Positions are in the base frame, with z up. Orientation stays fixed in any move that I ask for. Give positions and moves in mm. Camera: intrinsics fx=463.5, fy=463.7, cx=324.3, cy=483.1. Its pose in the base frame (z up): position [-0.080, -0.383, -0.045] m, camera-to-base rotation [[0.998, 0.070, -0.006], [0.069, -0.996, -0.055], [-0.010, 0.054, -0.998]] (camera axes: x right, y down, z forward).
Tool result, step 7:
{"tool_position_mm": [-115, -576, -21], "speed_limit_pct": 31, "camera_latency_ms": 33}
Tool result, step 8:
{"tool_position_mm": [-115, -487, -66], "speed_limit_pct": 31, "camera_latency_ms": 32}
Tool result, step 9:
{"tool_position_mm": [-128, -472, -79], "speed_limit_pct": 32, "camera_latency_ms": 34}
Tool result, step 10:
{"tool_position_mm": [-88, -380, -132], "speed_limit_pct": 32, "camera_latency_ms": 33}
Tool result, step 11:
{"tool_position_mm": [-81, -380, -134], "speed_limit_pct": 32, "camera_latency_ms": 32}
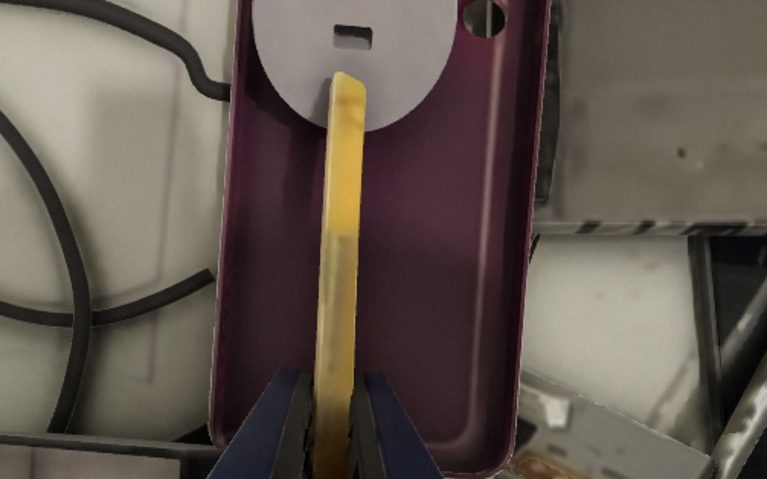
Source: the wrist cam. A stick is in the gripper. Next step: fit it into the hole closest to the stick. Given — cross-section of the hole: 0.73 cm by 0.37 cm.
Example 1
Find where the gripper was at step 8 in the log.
[-115, -487, -66]

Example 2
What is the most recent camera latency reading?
32 ms

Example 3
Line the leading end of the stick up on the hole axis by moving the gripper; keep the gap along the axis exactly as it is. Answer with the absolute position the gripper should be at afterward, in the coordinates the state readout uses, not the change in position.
[-81, -379, -130]
